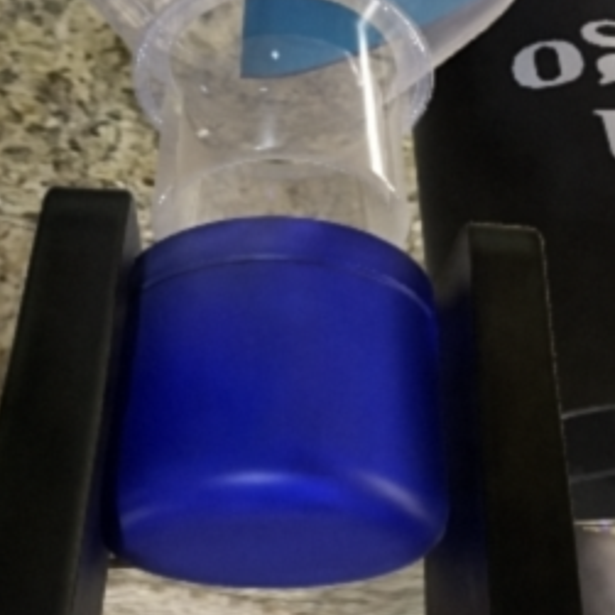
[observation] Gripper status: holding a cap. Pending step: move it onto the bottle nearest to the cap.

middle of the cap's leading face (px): (277, 304)
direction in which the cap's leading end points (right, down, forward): [-0.01, -0.80, 0.60]
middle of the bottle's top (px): (280, 229)
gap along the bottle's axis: 5.9 mm
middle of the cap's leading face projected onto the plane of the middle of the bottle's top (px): (278, 254)

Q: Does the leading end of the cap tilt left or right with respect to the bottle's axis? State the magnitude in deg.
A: 0°

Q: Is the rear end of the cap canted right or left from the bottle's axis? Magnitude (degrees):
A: 0°
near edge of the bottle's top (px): (282, 145)
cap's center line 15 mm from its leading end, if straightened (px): (274, 453)
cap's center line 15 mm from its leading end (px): (273, 453)
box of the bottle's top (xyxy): [150, 146, 410, 294]

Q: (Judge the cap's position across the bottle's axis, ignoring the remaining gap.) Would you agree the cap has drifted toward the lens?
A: No
